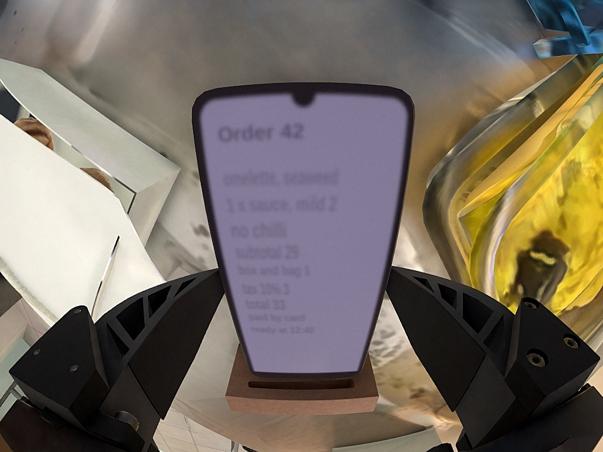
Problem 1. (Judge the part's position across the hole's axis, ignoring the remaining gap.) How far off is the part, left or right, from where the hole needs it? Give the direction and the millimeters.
3.0 mm right
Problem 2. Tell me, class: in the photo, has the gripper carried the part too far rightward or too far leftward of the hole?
It has carried it too far rightward.
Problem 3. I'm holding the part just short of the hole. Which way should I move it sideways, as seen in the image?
Left.
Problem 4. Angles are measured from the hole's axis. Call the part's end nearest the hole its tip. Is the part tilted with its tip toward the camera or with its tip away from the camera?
It's tilted 9° with its tip away from the camera.
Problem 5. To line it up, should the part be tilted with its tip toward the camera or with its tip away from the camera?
Tilt it 9° with its tip toward the camera.
